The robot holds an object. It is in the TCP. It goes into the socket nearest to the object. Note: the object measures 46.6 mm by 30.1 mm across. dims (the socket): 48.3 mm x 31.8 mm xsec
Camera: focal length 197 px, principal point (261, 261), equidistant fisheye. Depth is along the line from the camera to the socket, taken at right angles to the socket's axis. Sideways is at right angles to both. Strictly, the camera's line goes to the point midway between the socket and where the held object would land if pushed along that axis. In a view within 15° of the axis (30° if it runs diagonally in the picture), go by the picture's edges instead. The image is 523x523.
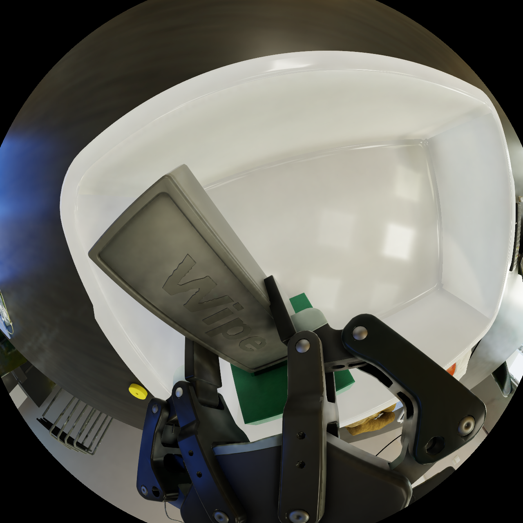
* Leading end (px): (274, 345)

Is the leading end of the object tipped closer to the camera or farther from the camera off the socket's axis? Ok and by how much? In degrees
5 degrees closer
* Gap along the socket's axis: 6.6 mm

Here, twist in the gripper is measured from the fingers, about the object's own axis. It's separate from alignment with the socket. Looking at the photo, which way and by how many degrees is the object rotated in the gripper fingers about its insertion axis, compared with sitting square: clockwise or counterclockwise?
clockwise, 2°

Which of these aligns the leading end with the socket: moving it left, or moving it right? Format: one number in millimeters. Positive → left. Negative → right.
-0.4

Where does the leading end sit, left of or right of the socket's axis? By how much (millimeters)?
0.4 mm left
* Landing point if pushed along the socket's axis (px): (276, 349)

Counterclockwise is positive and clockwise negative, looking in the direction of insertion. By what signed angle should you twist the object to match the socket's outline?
+4°

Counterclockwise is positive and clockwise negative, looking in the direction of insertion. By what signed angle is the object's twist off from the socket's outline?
-4°
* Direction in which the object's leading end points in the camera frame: [0.47, 0.67, 0.58]

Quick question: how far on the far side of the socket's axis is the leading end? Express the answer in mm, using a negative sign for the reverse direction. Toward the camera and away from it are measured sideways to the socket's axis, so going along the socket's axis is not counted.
-0.4

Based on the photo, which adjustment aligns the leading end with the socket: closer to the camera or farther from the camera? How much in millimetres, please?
0.4 mm farther

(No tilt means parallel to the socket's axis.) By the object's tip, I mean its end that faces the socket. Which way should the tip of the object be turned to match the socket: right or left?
Left

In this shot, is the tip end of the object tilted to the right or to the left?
It's tilted to the right.
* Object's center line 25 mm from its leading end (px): (257, 331)
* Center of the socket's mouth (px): (276, 348)
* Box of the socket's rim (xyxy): [242, 320, 314, 377]

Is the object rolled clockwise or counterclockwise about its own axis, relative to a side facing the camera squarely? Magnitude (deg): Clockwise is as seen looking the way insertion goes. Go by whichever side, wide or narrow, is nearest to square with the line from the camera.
30 degrees clockwise
